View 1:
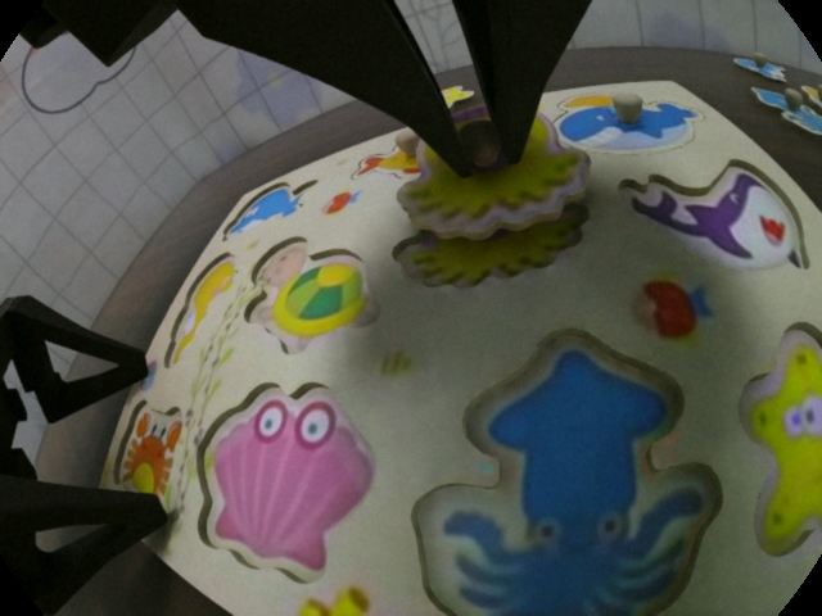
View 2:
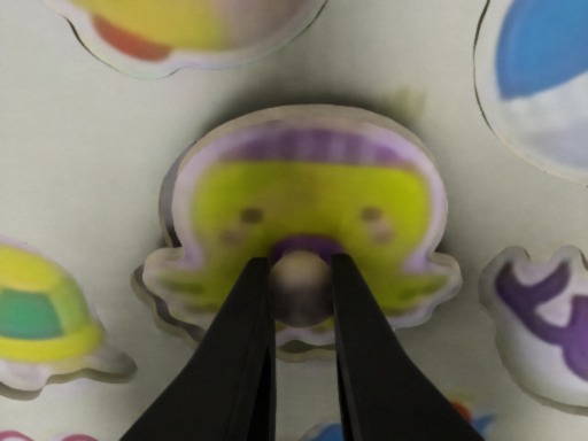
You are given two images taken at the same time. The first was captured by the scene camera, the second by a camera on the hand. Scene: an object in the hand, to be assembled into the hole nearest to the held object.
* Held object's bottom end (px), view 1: (490, 166)
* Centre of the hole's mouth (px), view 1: (486, 218)
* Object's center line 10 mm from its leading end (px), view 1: (484, 143)
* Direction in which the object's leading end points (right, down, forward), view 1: [0.36, 0.36, 0.86]
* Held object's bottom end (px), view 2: (305, 245)
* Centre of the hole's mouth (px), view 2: (278, 262)
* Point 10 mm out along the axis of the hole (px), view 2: (277, 290)
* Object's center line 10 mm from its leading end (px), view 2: (306, 286)
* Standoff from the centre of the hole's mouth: 11.3 mm
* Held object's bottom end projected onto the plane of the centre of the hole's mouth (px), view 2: (304, 216)
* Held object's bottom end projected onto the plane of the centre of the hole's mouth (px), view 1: (498, 195)
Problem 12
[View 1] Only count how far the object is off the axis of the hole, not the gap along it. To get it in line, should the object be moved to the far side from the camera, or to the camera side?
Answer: To the camera side, 10.6 mm.
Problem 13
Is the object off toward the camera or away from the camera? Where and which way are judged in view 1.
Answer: away from the camera
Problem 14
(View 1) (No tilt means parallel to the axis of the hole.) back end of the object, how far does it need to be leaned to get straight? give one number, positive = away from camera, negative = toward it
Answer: +15°
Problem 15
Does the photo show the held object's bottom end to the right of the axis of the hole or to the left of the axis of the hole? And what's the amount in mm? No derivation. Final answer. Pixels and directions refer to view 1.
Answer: Right, 5.6 mm
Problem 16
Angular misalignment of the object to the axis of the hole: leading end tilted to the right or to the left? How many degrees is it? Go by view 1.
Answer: 0 degrees
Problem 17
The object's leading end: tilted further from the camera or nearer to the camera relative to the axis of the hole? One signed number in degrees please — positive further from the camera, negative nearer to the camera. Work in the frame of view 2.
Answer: -15
